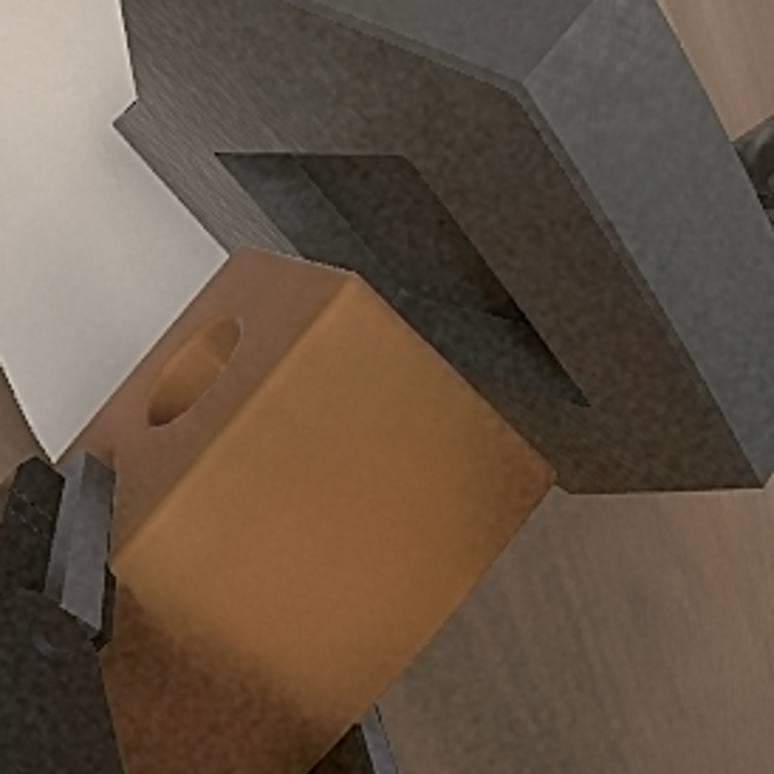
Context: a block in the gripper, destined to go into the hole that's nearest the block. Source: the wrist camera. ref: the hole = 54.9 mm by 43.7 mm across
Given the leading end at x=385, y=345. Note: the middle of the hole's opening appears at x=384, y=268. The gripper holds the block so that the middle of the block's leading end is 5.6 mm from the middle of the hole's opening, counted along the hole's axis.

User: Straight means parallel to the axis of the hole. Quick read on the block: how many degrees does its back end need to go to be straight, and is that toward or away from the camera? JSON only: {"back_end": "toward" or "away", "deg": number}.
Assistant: {"back_end": "toward", "deg": 5}

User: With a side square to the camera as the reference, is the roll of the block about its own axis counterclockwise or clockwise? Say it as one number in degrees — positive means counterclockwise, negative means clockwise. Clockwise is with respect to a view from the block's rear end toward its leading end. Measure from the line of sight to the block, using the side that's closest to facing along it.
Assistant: -25

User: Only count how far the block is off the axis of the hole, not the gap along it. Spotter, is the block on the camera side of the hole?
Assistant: No

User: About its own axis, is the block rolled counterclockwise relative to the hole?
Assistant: yes

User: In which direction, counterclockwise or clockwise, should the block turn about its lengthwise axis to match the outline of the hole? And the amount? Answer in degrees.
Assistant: 7° clockwise
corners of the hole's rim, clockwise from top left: x=211, y=152, x=406, y=155, x=594, y=410, x=370, y=334
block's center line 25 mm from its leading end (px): x=274, y=473
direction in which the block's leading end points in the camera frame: [0.65, -0.73, 0.20]
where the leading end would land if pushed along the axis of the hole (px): x=408, y=318
